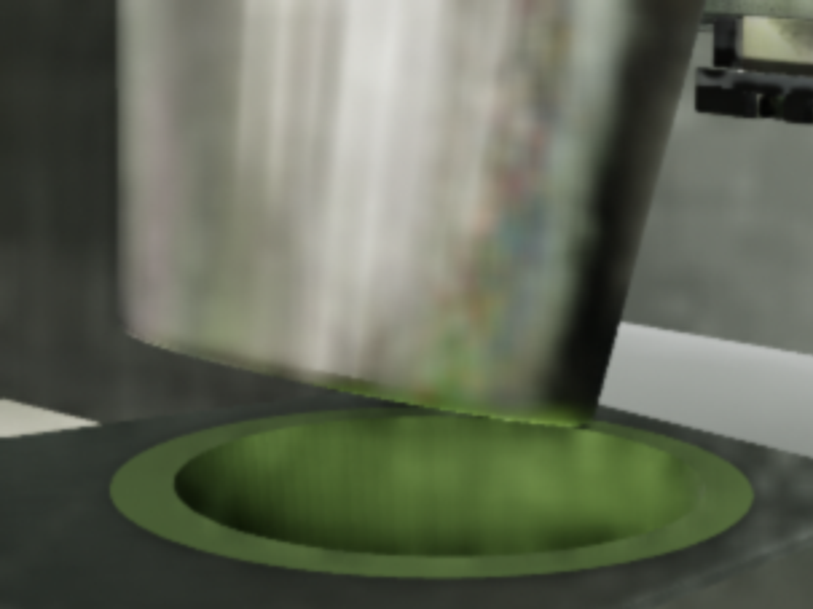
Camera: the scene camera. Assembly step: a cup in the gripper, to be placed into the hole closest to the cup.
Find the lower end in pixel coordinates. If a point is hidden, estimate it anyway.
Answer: (372, 380)
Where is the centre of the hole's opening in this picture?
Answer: (455, 474)
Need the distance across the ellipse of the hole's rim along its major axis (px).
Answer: 530
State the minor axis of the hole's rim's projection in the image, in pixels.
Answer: 140
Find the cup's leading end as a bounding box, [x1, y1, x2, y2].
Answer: [116, 329, 593, 428]
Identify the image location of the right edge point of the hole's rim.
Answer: (699, 475)
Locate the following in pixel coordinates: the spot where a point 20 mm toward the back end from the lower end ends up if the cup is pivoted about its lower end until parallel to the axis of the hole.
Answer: (359, 169)
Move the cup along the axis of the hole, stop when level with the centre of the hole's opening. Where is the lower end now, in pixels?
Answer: (376, 451)
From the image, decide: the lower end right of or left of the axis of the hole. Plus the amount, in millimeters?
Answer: 7.5 mm left
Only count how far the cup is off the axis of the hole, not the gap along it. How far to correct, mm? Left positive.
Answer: -7.5 mm
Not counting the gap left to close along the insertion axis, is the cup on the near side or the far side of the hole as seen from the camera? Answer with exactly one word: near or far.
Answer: far
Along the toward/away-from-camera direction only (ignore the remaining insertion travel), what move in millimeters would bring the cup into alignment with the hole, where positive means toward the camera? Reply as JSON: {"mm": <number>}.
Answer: {"mm": 8.7}
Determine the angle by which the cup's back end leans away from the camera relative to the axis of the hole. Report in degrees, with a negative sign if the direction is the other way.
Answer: 8
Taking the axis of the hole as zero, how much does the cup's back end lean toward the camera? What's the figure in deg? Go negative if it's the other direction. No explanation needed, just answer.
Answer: -8
